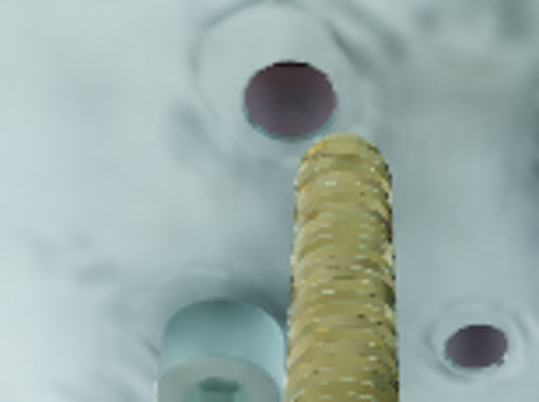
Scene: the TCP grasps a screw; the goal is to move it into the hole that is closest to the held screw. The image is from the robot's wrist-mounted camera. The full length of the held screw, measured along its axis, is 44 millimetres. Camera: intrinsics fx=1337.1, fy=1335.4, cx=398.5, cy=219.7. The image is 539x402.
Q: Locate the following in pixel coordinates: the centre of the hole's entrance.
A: (290, 101)
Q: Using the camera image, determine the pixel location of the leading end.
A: (345, 160)
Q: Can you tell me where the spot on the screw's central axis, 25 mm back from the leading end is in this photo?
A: (344, 374)
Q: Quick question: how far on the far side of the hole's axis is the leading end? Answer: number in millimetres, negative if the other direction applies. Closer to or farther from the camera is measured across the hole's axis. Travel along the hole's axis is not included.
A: -1
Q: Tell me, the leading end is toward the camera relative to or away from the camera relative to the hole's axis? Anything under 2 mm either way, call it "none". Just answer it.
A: none
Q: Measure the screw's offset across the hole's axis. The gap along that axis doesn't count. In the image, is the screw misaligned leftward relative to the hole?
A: No
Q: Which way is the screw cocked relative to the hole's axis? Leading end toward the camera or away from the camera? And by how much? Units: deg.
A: 0 degrees
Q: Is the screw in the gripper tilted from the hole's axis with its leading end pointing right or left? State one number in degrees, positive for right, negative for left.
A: 1
